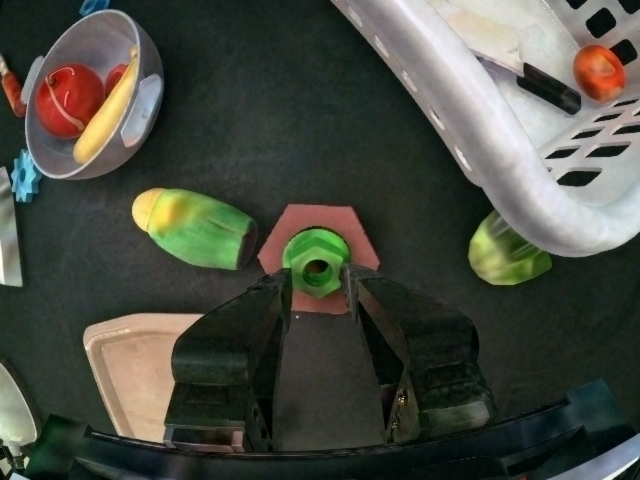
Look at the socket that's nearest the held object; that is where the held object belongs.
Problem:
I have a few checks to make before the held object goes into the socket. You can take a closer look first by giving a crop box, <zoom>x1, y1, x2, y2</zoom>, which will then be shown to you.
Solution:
<zoom>260, 170, 400, 310</zoom>
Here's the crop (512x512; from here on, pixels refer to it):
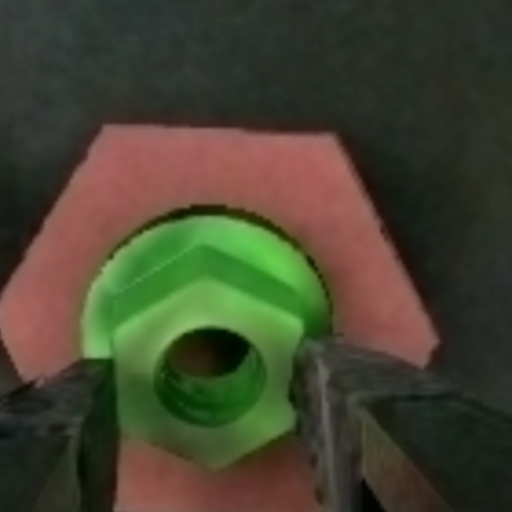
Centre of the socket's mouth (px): (209, 329)
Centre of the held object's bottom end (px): (206, 334)
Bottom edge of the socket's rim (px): (209, 450)
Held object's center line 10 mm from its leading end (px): (209, 366)
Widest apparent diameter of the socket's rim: 248 px
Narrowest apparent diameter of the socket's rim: 242 px
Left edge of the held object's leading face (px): (81, 339)
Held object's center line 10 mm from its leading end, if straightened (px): (196, 346)
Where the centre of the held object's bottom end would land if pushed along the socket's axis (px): (212, 328)
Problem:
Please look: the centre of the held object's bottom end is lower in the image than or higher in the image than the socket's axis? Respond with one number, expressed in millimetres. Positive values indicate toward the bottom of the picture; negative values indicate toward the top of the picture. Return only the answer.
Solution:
0
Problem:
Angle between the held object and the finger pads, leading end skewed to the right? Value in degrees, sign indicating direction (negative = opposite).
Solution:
0.3
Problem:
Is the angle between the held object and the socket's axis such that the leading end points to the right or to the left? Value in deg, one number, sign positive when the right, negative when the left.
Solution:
-8.8
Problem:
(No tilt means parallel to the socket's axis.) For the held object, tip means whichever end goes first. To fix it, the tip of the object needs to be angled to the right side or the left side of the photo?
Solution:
It needs to be angled to the right side.
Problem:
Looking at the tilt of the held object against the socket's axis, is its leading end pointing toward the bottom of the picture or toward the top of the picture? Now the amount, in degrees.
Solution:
14.8° up
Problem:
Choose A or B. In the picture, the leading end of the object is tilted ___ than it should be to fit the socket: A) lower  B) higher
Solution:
B
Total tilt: 17.3°
